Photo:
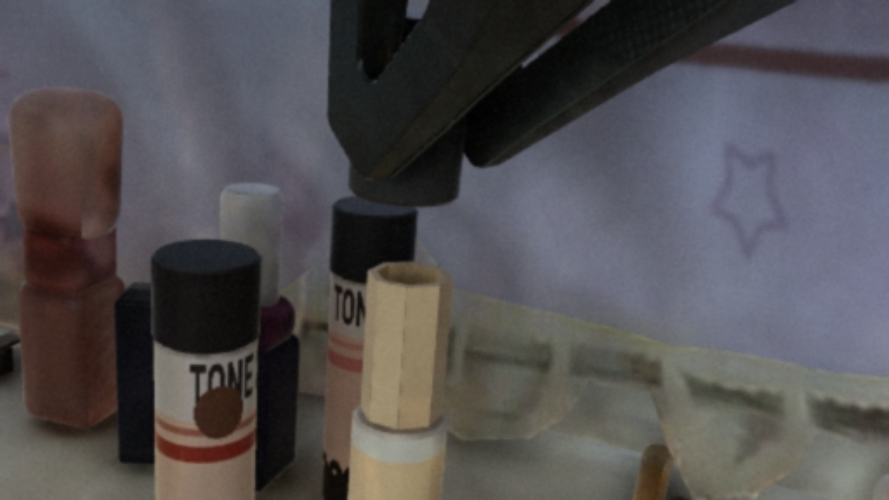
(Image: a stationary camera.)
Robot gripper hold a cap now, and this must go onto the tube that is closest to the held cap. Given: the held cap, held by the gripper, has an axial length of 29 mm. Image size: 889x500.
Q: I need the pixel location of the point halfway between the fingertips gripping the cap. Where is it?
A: (416, 148)
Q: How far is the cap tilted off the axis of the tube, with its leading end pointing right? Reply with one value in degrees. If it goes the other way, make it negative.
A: -1.0
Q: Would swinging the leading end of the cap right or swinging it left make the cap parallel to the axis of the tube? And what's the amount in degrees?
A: Right, 1.0°
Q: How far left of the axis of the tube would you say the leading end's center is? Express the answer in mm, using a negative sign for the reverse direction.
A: 2.0
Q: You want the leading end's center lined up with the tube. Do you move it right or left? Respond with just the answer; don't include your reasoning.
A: Right
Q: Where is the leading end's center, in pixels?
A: (403, 193)
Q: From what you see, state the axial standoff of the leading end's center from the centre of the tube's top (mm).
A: 13.0 mm
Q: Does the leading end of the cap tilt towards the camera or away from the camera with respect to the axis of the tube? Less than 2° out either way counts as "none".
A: none
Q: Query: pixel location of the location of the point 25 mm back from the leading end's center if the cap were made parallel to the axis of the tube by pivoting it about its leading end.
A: (413, 41)
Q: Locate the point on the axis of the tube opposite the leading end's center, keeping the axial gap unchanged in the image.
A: (415, 198)
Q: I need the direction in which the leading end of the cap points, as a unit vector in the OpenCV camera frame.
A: [-0.09, 0.95, 0.29]
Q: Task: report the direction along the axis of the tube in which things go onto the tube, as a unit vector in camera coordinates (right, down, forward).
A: [-0.08, 0.95, 0.29]
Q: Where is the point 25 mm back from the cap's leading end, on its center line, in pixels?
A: (416, 41)
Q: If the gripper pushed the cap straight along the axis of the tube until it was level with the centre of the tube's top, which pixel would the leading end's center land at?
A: (398, 267)
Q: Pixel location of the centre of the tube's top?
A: (410, 273)
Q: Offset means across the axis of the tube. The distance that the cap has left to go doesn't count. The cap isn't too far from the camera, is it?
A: Yes, it is.
